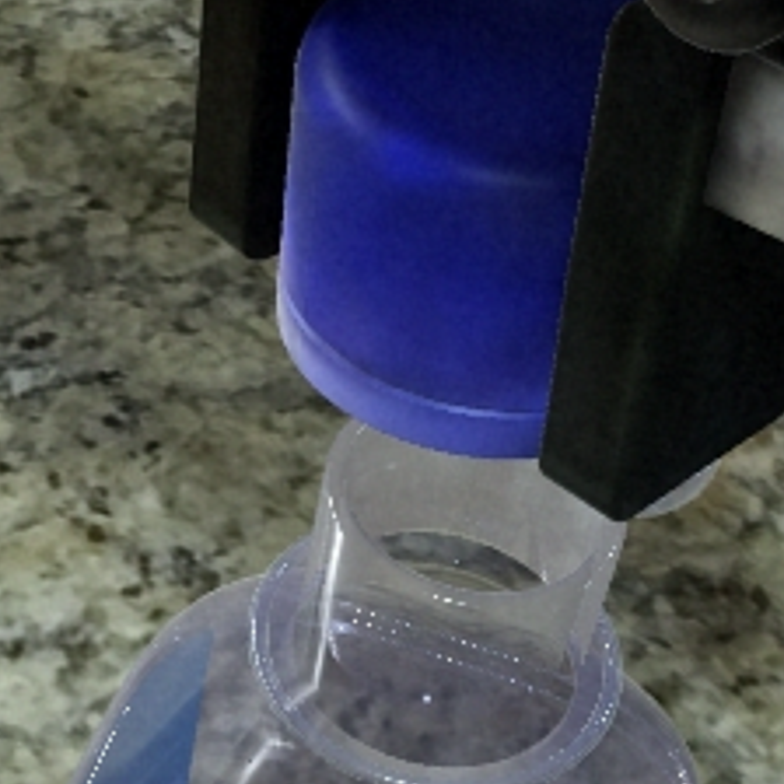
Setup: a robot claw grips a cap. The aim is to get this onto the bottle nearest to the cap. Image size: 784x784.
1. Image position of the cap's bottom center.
(487, 320)

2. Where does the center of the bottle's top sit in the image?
(477, 493)

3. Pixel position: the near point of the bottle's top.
(449, 604)

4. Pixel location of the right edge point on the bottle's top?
(628, 531)

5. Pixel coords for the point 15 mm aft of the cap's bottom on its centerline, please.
(510, 151)

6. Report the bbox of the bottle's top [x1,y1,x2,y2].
[324, 386, 628, 609]

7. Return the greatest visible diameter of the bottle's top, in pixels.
311

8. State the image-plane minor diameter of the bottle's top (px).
216

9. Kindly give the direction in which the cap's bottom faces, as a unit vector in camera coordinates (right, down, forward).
[-0.13, 0.73, 0.67]

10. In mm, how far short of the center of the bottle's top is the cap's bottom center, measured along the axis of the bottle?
23.6 mm

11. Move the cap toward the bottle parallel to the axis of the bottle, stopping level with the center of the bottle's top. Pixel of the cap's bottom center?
(433, 539)

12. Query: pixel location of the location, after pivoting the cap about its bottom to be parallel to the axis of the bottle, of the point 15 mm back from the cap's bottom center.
(527, 158)

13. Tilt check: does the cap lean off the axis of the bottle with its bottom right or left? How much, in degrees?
5° right

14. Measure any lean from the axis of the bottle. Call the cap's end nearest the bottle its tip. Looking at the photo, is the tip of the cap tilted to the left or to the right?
To the right.

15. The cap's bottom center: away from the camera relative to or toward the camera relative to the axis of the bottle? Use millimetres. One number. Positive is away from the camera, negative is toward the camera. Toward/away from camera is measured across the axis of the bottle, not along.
-6.3

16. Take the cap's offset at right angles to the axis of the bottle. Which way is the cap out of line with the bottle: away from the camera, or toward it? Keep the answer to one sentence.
It is out of line toward the camera.

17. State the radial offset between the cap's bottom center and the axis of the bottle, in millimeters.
6.8
